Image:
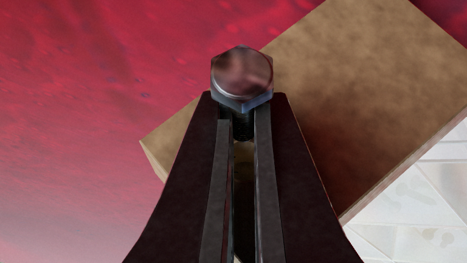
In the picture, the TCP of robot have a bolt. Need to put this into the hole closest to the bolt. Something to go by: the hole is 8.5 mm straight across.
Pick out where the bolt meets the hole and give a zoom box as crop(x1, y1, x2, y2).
crop(140, 10, 340, 210)
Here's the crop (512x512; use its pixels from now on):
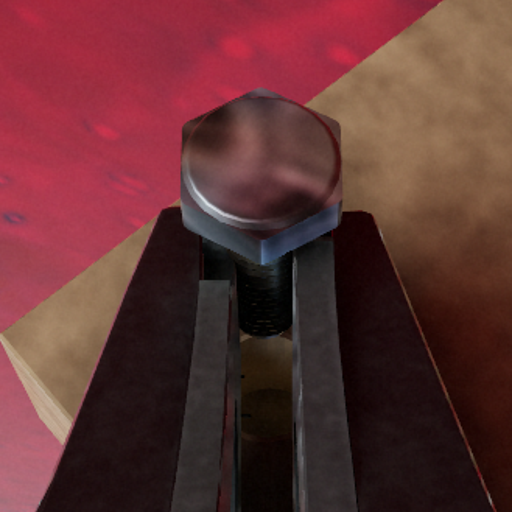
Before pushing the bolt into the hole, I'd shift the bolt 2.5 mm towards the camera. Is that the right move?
Not yet. Swing the bolt's tail end 4.4 degrees towards the camera, pivoting on its leading end. Then make that move, and push it straight in.
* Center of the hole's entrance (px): [266, 385]
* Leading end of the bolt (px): [264, 313]
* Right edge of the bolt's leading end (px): [300, 311]
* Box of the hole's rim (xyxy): [212, 335, 320, 436]
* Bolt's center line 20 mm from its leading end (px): [261, 160]
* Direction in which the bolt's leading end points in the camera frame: [0.02, 0.46, 0.89]
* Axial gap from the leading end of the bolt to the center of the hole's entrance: 8.4 mm
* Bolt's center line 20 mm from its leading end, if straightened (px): [257, 182]
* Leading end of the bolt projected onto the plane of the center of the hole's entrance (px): [266, 355]
